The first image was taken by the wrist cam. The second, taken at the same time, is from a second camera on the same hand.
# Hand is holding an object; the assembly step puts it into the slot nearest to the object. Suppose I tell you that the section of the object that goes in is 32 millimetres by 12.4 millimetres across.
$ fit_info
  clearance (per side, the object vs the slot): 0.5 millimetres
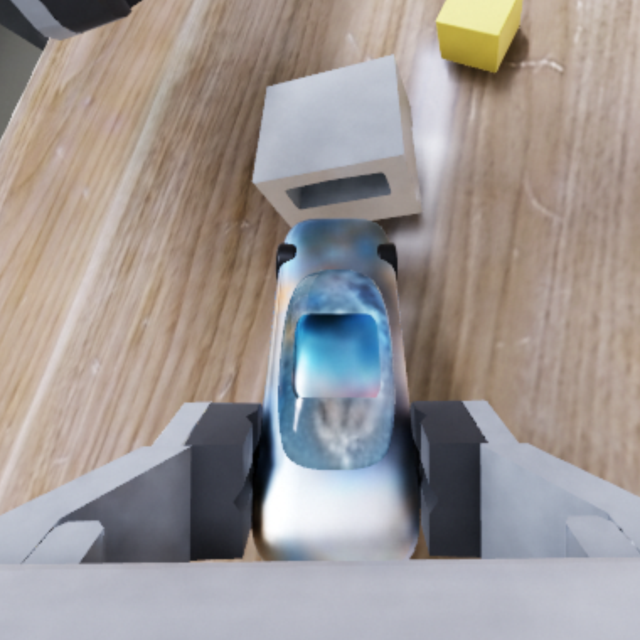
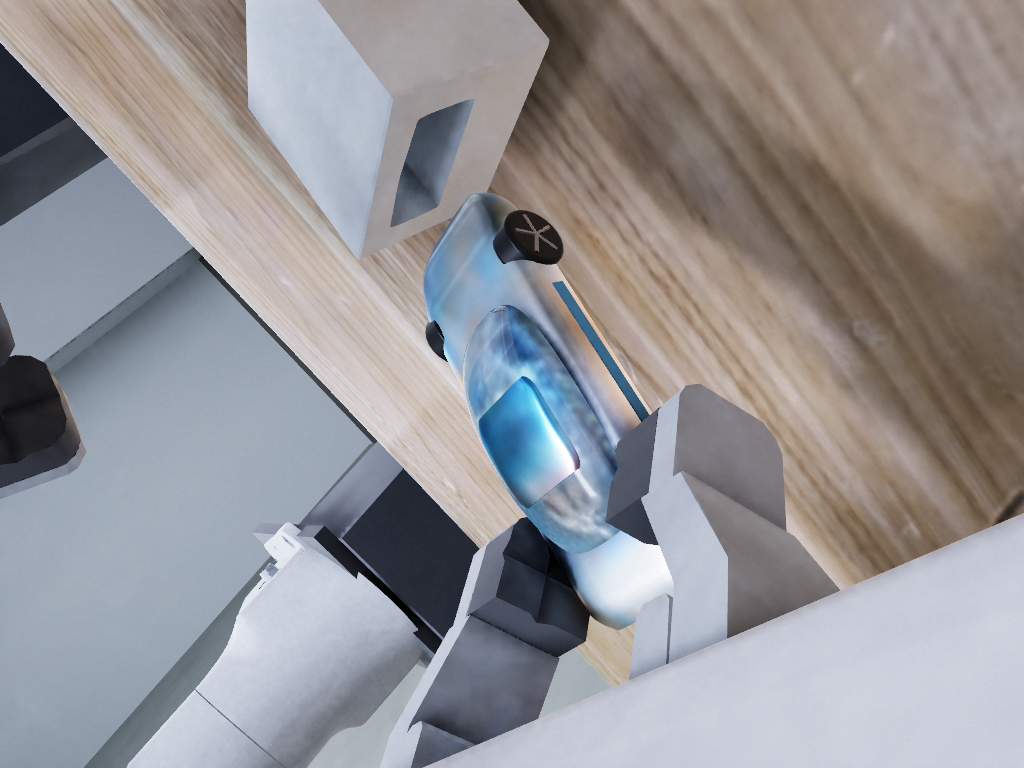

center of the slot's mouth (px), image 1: [338, 191]
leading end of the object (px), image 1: [337, 219]
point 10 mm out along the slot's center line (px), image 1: [337, 218]
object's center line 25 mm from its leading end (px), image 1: [336, 294]
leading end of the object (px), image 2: [450, 224]
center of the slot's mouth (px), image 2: [427, 168]
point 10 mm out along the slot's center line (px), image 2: [457, 208]
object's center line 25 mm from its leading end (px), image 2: [515, 334]
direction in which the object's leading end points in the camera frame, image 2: [-0.48, -0.83, 0.28]
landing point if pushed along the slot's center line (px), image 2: [410, 172]
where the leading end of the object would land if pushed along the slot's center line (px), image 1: [337, 183]
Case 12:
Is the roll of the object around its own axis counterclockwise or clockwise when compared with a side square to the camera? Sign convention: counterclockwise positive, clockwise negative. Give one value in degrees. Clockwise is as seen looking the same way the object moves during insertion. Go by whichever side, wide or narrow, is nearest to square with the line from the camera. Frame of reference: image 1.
0.3
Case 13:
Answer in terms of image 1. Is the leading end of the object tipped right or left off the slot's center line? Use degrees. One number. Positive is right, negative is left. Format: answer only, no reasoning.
-0.5
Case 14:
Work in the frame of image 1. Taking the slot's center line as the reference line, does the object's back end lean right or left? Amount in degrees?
0.5° right
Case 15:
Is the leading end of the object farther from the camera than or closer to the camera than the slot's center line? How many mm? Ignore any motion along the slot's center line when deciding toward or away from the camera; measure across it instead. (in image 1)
4.4 mm closer
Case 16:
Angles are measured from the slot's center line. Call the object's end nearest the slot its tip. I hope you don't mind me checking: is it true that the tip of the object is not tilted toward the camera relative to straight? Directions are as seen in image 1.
Yes
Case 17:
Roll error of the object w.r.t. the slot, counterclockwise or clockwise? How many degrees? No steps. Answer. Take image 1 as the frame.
18.0° clockwise
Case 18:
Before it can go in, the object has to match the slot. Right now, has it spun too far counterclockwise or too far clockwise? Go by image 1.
clockwise
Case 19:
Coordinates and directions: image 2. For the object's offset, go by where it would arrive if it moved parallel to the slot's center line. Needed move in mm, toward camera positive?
-3.3 mm
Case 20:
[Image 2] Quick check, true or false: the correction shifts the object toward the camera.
False
